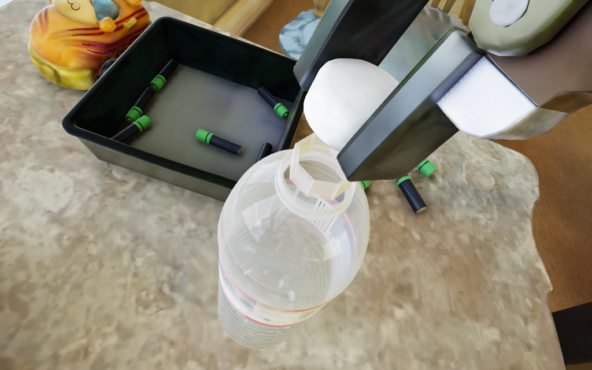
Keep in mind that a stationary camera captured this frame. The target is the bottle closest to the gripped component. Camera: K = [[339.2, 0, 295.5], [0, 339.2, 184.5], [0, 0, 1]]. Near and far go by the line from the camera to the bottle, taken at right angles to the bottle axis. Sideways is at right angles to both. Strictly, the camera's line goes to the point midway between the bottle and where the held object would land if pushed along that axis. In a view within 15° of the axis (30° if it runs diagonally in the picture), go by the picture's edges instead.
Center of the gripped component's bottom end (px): (349, 119)
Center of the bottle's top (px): (325, 159)
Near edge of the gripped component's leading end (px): (336, 151)
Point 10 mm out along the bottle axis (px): (335, 138)
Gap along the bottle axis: 17.6 mm
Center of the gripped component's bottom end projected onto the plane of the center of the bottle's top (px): (331, 158)
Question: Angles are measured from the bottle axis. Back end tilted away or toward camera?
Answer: away
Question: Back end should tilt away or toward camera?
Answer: toward
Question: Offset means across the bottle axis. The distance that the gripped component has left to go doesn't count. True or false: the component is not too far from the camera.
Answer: False
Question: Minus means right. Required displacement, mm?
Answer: 1.5 mm
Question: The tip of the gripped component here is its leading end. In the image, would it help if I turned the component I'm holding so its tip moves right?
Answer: Yes
